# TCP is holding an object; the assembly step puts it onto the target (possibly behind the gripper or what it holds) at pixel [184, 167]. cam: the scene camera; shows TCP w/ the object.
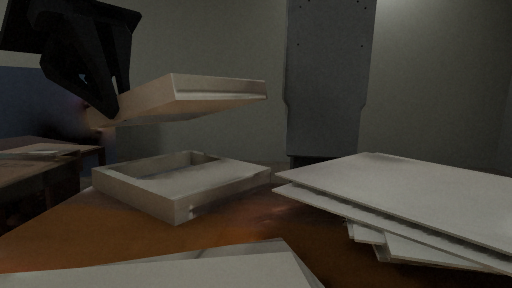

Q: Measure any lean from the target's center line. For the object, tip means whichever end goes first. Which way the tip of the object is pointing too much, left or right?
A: It points too much to the right.
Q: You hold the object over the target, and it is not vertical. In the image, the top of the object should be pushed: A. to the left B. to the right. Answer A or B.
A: B
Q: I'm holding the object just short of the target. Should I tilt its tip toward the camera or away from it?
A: Away from the camera.
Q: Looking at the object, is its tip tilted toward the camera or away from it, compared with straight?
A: toward
